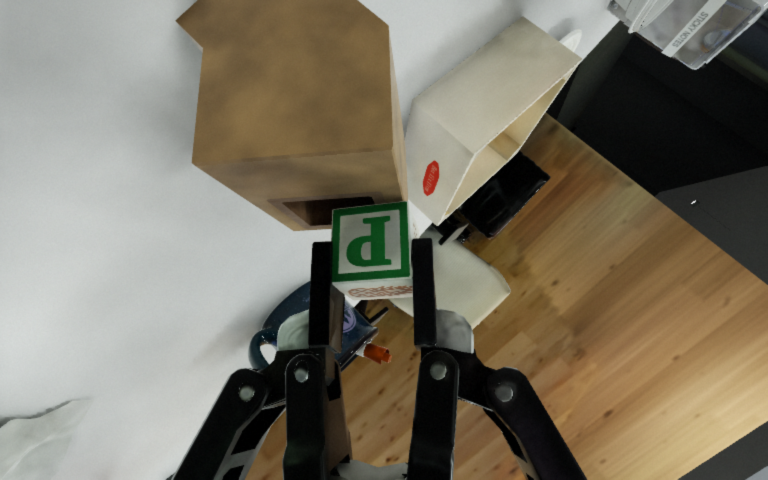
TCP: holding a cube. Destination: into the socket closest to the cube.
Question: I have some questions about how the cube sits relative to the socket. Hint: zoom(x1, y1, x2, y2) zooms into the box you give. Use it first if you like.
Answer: zoom(190, 110, 550, 470)
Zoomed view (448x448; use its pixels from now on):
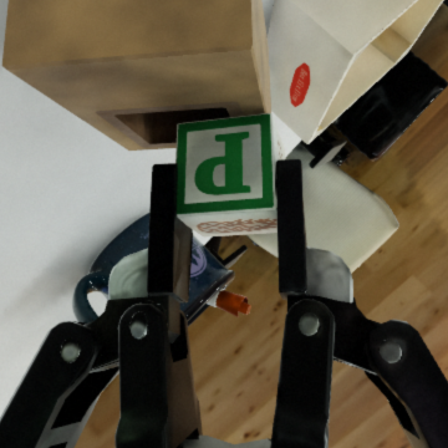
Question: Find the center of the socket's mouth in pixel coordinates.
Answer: (183,128)
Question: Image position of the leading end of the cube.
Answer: (234,136)
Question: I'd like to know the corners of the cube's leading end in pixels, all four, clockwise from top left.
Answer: (176,122), (272,111), (285,149), (204,157)
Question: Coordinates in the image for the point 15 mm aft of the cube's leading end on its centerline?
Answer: (234,180)
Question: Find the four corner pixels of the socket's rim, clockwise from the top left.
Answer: (113,115), (225,107), (240,138), (149,144)
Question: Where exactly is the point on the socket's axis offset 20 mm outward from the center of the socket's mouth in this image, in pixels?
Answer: (182,189)
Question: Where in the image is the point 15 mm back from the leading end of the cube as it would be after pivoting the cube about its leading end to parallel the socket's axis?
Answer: (235,181)
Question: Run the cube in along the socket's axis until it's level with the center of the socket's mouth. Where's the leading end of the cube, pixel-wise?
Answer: (234,128)
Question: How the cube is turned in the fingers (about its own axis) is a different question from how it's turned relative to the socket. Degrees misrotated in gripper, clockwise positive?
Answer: -5.4°
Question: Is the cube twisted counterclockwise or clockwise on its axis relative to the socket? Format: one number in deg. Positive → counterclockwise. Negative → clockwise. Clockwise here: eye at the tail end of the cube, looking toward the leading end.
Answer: +5.6
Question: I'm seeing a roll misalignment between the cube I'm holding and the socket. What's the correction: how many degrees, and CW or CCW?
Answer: 5.6° CW
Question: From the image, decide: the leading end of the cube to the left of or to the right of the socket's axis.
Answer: right
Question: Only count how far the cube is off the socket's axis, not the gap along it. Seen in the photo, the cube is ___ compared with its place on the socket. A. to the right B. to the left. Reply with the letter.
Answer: A
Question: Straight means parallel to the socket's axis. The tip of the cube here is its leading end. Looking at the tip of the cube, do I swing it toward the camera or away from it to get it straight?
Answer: Toward
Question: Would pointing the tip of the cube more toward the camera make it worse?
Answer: No
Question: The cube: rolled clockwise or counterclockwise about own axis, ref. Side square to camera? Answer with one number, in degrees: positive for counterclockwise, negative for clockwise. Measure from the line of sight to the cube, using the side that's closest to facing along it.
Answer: +13.4
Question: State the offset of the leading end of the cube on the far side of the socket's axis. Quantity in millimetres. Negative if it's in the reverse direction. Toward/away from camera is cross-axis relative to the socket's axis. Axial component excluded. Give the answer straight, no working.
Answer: +1.3
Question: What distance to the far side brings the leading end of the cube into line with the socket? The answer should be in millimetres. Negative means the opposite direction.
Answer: -1.3
